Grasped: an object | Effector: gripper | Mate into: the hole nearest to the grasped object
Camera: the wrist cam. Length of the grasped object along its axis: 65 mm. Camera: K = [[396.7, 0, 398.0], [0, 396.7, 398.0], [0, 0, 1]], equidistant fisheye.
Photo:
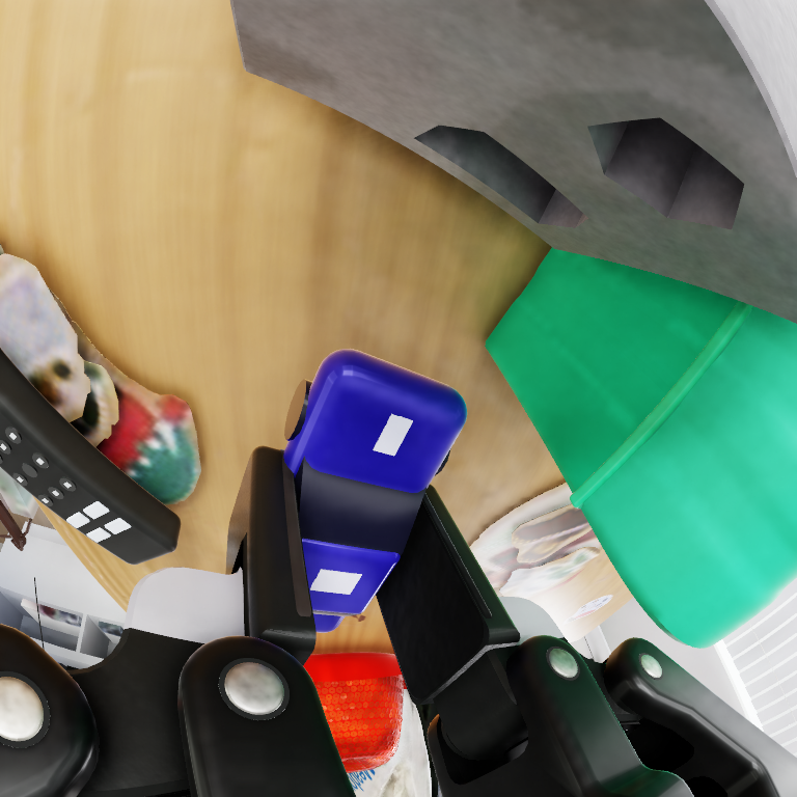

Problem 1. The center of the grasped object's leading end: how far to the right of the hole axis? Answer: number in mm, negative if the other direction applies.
0
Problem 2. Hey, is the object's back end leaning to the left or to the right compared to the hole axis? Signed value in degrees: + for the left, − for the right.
-1
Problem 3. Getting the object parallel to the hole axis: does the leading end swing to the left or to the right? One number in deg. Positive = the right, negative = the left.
1
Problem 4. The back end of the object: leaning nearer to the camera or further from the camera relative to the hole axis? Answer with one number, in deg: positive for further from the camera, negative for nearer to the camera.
1
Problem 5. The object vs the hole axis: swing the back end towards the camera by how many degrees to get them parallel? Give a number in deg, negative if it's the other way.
1
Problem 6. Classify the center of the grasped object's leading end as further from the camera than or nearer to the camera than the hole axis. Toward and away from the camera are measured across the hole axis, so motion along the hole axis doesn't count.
nearer
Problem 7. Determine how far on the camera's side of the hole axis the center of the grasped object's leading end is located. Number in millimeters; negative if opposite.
3
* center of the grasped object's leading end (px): [408, 371]
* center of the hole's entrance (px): [508, 179]
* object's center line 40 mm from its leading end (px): [317, 551]
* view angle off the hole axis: 70°
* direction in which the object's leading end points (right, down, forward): [0.44, -0.85, -0.28]
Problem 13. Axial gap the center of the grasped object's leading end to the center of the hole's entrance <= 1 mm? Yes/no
no
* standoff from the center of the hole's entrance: 35 mm
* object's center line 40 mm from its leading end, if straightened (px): [312, 551]
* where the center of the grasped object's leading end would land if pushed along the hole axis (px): [513, 175]
